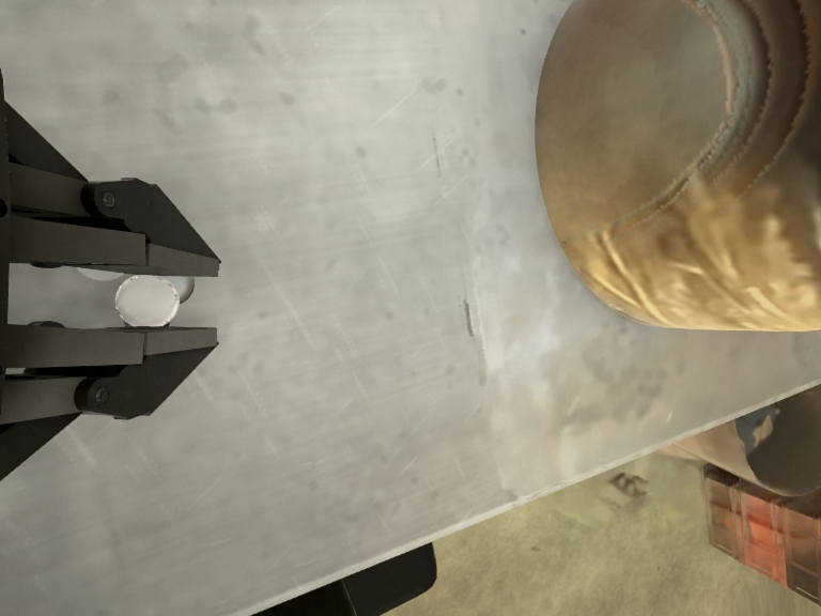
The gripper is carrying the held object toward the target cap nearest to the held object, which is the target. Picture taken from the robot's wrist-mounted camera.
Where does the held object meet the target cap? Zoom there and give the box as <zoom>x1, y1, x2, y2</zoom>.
<zoom>110, 220, 250, 360</zoom>
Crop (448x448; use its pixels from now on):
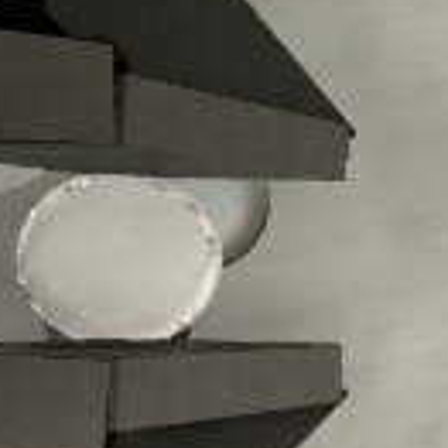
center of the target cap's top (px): [184, 199]
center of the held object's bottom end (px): [122, 258]
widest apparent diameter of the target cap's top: 176 px
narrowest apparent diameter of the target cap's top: 154 px
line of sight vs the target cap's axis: 6 degrees
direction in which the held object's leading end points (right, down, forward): [-0.47, -0.04, 0.88]
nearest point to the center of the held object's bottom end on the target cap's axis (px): [160, 202]
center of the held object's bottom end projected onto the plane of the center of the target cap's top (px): [150, 249]
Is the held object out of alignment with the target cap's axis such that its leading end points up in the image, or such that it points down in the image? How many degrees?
Hard to tell from this view: somewhere between 16 degrees up and 20 degrees down. A closer look or another angle would help.
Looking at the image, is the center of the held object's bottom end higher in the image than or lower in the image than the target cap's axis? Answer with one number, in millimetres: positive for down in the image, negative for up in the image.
6.1
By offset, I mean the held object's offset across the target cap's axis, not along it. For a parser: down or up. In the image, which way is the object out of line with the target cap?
down
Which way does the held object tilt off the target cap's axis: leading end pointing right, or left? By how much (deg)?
Unclear from this view: somewhere between 12 degrees left and 20 degrees right. A closer look or another angle would help.
